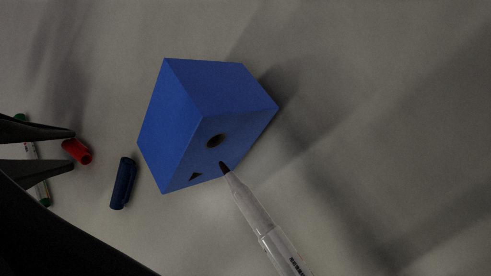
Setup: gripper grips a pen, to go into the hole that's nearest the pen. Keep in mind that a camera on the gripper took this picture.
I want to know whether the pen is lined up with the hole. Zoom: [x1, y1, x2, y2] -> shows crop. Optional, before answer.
[160, 110, 280, 230]
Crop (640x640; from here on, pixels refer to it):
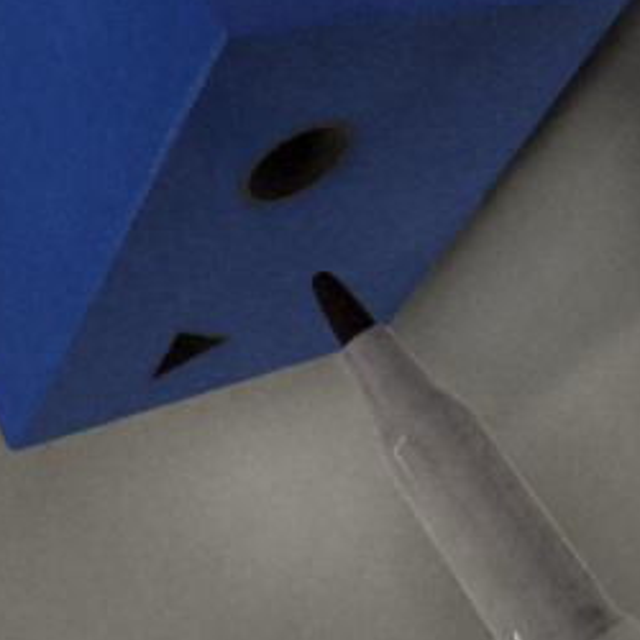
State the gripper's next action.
Tilt the pen's rear end 3.6° towards the camera, pivoting on its leading end. Shift the pen 3.5 mm right and 4.8 mm towards the camera. Then guide it straight in.
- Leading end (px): (317, 273)
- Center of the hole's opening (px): (297, 164)
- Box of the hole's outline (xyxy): [248, 127, 346, 200]
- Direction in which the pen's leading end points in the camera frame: [-0.57, -0.75, 0.34]
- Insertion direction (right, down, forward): [-0.53, -0.75, 0.40]
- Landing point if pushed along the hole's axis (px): (275, 208)
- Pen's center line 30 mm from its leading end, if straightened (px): (517, 590)
